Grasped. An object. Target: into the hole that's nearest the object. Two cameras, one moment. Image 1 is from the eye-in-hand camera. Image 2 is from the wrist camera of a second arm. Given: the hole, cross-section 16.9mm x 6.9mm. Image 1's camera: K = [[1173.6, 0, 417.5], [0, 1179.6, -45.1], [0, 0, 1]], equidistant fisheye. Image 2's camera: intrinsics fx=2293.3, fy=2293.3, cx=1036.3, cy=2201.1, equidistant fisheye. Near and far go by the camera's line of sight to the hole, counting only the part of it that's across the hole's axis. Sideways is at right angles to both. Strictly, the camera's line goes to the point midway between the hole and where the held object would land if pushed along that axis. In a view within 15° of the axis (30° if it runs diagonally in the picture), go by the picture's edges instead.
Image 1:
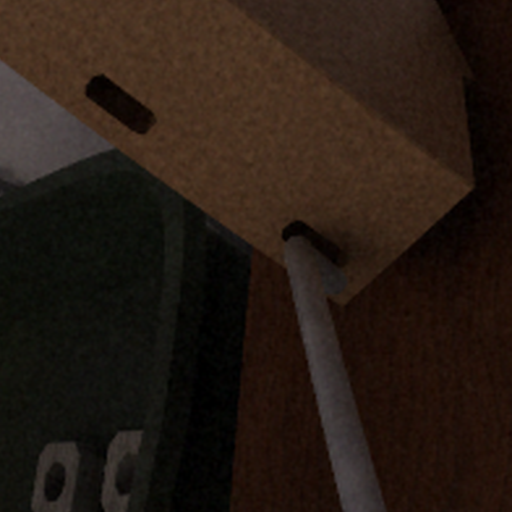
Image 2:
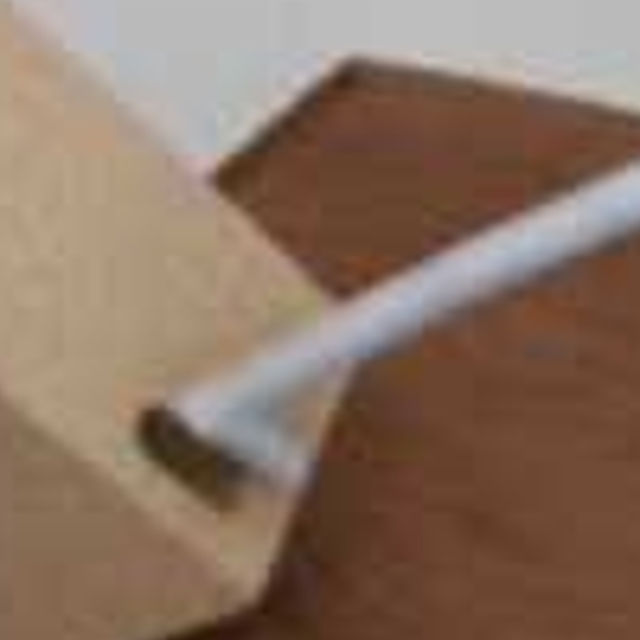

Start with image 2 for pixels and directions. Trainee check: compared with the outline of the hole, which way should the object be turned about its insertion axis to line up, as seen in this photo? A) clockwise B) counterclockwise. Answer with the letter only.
B

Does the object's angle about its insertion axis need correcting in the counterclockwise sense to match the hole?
Yes.

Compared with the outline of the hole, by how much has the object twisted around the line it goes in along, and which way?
Clockwise, 5°.

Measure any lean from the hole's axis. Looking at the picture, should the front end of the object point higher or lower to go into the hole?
higher

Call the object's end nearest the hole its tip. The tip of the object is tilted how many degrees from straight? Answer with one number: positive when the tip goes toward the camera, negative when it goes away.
+12°

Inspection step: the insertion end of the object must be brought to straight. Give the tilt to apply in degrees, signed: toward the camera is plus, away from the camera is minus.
-12°

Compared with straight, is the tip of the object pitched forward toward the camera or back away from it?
The tip is pitched forward toward the camera.
